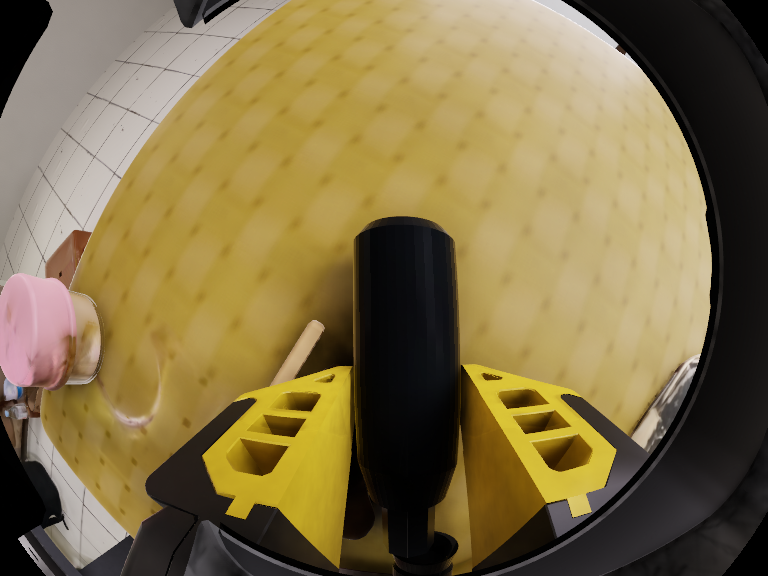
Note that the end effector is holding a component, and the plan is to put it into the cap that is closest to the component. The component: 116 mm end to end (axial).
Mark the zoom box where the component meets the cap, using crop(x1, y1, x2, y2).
crop(300, 350, 520, 570)
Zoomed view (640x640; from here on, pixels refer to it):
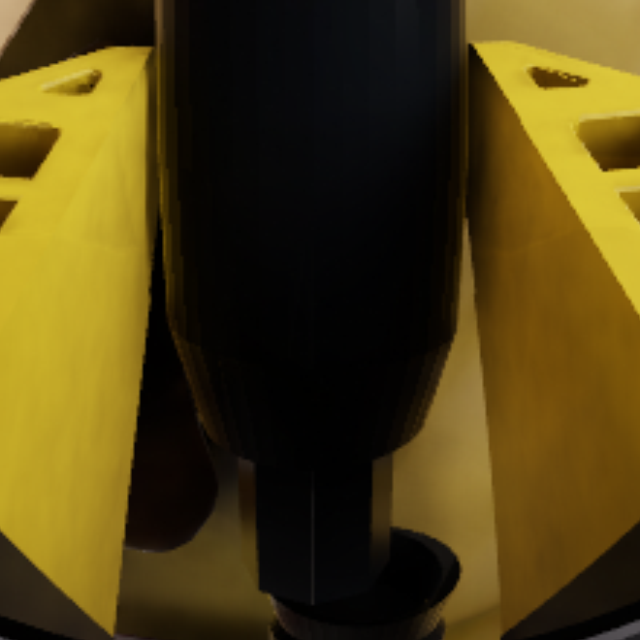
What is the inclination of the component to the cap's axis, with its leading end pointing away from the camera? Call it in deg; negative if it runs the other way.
-0.2
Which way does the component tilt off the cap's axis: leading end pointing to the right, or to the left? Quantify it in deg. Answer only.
right, 1.0°
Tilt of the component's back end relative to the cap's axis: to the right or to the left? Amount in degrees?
left, 1.0°
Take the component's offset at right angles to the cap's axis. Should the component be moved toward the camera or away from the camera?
away from the camera
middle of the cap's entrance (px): [363, 573]
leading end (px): [315, 561]
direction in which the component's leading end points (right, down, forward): [0.02, 0.99, -0.15]
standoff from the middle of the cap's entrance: 4.4 mm
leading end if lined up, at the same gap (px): [364, 550]
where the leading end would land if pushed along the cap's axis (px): [314, 585]
